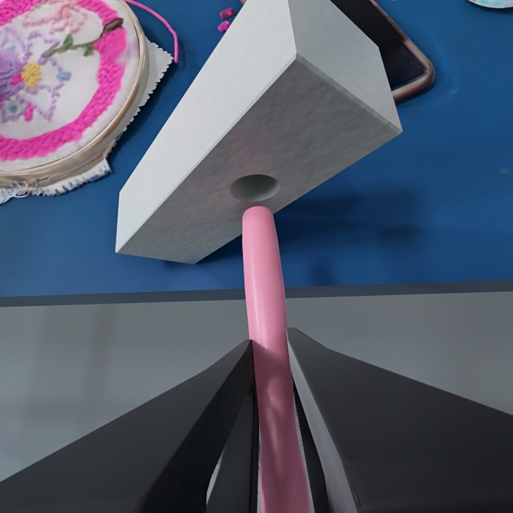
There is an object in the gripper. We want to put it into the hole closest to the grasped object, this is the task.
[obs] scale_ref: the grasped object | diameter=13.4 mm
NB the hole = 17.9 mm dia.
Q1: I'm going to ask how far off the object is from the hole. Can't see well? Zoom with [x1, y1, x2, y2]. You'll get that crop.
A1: [140, 110, 390, 360]
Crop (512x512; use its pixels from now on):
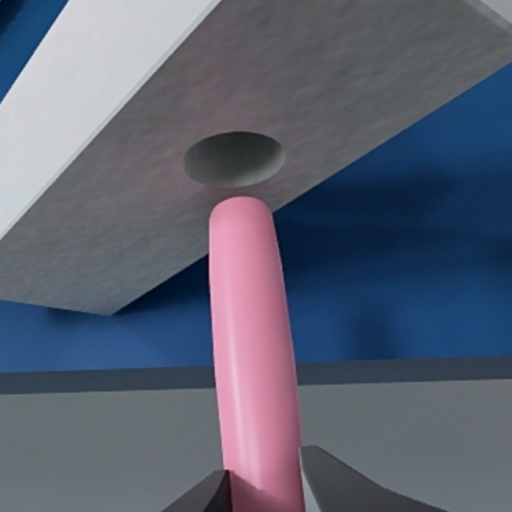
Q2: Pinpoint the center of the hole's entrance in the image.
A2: [234, 161]
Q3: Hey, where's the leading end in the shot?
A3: [240, 212]
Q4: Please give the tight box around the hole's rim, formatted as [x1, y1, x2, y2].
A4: [182, 131, 285, 187]
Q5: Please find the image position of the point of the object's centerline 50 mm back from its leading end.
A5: [266, 483]
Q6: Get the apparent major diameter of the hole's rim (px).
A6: 104 px
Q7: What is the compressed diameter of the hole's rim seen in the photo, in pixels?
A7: 56 px
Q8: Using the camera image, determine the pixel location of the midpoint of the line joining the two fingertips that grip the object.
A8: [268, 496]
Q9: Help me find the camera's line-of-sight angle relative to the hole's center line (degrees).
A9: 58°
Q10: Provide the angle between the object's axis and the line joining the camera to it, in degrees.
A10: 58°
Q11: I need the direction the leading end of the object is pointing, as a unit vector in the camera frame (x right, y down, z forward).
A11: [-0.08, -0.91, 0.41]
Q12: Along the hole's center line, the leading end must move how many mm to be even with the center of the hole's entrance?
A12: 4 mm
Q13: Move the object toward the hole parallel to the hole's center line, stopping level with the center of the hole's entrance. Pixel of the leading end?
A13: [238, 193]
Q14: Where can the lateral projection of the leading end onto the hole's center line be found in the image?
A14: [235, 182]
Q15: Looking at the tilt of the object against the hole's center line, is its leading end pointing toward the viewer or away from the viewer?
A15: away
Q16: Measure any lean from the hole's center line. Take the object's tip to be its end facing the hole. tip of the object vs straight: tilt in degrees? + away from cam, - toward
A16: +5°
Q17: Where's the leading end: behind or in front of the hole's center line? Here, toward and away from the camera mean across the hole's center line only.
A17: behind
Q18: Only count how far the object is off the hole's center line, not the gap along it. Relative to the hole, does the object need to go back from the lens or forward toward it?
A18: Forward toward the lens, 11 mm.
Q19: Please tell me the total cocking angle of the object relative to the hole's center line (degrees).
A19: 5°
